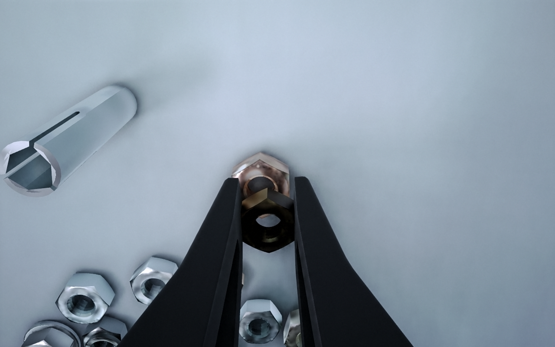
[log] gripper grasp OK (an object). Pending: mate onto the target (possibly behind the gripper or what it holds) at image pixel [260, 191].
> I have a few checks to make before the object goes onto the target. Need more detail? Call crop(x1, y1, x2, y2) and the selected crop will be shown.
crop(180, 140, 360, 320)
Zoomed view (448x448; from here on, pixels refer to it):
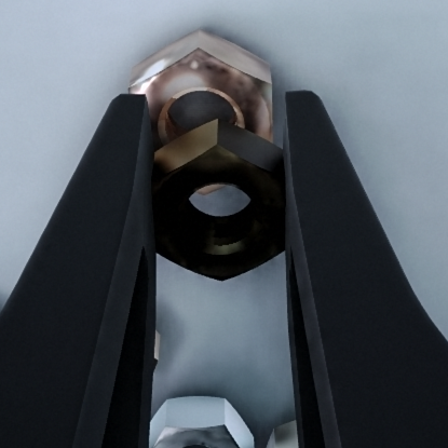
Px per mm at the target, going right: 9.0
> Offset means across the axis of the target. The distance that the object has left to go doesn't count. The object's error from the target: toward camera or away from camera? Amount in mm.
Away from camera, 5.6 mm.
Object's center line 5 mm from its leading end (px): (219, 207)
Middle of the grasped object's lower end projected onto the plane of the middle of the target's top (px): (220, 172)
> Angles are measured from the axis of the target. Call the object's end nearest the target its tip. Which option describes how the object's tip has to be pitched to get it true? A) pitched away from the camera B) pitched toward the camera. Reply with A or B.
A
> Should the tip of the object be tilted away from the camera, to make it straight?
Yes
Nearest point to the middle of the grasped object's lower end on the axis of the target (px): (201, 137)
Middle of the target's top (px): (201, 127)
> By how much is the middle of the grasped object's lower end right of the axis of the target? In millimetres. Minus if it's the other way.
2.1
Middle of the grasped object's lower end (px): (220, 183)
